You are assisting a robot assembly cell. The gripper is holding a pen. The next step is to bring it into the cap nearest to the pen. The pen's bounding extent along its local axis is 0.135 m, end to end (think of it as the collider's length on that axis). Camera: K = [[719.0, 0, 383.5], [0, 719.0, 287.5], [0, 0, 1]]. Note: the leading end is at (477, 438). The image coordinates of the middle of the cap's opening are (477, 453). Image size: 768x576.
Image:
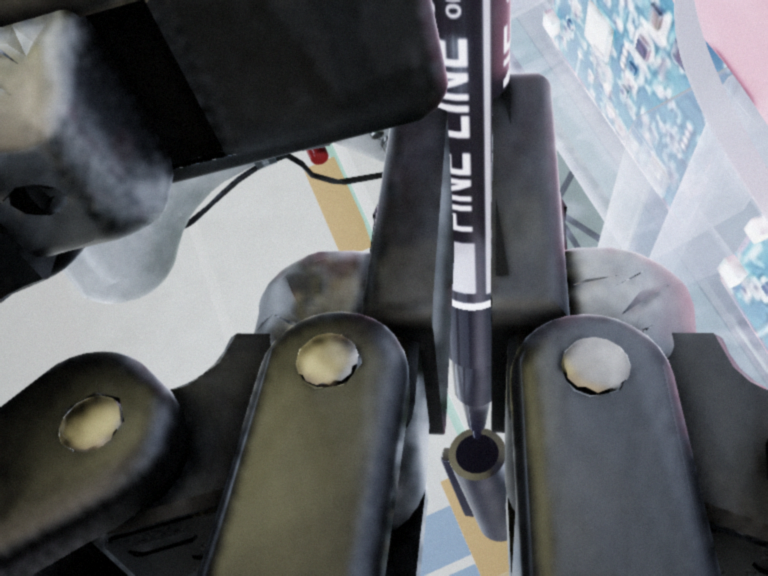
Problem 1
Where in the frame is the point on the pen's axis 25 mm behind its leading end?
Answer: (474, 351)

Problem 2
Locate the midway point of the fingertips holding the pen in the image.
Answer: (473, 144)

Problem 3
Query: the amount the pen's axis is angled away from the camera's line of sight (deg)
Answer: 34

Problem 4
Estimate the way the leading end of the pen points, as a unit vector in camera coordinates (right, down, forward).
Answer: [0.11, 0.71, 0.70]

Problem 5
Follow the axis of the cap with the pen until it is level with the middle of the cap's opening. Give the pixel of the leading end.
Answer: (479, 445)

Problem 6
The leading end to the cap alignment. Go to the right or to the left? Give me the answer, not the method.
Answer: left

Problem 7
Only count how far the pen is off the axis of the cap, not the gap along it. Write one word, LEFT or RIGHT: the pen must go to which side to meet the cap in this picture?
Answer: LEFT

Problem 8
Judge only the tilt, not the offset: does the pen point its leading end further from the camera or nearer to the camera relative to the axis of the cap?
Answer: nearer

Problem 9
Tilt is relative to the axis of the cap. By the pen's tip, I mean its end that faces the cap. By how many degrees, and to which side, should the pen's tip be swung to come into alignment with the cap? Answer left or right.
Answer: 9 degrees, right

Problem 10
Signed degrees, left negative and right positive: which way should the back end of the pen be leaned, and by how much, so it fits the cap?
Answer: -9°

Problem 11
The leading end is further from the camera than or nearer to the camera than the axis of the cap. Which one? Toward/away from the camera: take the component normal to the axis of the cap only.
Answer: further
